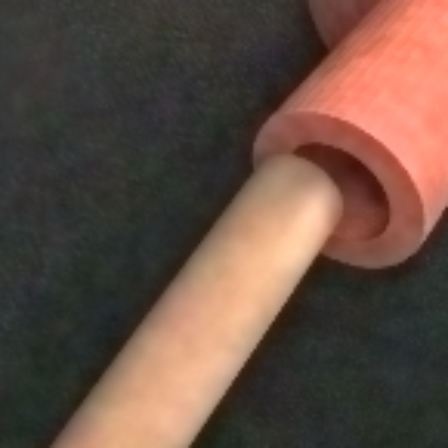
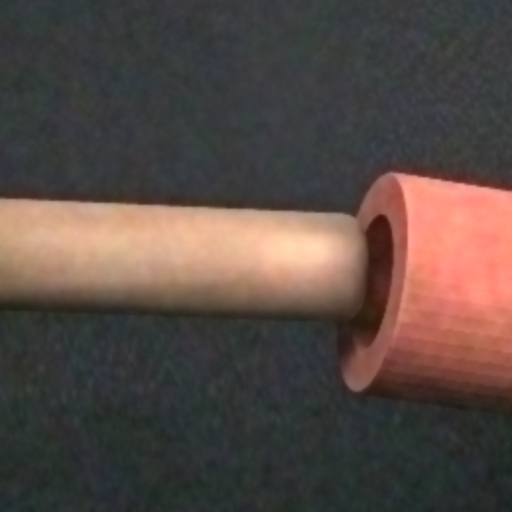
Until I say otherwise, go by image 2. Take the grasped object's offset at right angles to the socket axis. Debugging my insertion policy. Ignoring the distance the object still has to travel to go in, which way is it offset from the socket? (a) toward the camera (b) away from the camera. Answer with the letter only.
b
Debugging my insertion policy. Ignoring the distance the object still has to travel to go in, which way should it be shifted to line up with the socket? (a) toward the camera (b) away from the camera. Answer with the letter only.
a
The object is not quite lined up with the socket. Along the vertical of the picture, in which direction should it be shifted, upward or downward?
Downward
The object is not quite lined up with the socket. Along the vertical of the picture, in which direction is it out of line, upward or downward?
Upward
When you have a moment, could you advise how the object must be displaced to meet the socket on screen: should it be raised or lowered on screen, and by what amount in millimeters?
Lowered, 1.8 mm
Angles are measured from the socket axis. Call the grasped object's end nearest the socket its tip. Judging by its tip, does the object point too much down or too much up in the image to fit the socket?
up
